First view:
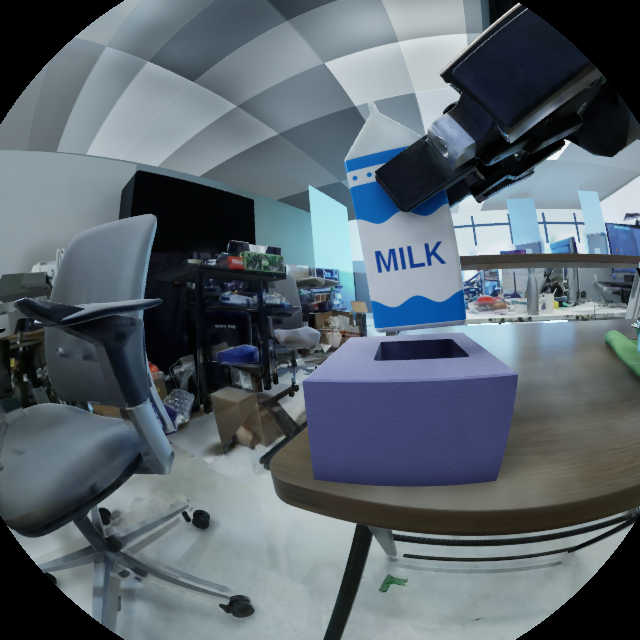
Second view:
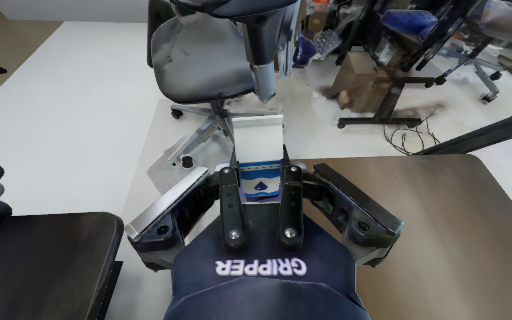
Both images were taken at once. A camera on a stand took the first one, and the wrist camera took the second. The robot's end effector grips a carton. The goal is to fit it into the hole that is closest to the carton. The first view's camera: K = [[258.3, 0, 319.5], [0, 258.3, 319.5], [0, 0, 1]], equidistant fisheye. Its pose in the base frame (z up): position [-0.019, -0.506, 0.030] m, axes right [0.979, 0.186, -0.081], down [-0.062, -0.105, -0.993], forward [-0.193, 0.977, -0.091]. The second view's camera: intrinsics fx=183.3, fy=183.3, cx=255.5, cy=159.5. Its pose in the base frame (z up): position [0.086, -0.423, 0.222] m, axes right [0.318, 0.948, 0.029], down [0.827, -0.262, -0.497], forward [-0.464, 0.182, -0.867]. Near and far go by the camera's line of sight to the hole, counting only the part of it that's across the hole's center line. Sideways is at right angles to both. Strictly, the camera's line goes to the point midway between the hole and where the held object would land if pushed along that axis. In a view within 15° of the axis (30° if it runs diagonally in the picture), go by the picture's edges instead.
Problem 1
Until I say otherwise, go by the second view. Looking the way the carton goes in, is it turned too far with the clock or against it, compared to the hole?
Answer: With it

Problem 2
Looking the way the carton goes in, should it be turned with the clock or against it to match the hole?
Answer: Against it

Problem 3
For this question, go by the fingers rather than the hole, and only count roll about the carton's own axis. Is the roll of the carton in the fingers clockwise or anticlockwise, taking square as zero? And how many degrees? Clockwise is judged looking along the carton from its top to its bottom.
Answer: anticlockwise, 3 degrees

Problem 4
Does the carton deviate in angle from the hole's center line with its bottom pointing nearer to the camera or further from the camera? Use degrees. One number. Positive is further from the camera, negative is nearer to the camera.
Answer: -3

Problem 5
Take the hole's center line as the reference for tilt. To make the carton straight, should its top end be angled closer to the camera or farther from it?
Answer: It should be angled closer to the camera.

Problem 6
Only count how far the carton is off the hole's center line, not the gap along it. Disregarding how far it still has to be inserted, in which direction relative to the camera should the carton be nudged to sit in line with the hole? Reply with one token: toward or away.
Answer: away

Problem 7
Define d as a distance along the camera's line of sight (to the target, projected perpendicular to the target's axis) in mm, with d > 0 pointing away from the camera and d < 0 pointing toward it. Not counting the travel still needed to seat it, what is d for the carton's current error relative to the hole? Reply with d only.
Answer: -2.0
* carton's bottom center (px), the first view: (422, 323)
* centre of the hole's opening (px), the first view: (419, 348)
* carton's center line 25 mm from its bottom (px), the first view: (415, 270)
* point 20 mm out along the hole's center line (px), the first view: (417, 306)
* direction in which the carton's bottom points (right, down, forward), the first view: [0.17, 0.98, 0.12]
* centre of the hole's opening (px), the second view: (260, 184)
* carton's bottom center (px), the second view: (260, 182)
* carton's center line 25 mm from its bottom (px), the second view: (260, 172)
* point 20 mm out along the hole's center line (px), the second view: (260, 177)
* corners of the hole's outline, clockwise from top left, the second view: (241, 172), (271, 167), (279, 196), (247, 202)
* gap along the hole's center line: 12.2 mm
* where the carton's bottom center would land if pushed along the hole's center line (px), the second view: (260, 185)
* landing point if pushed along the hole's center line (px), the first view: (423, 348)

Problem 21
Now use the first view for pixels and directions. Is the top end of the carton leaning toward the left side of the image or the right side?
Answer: Left side
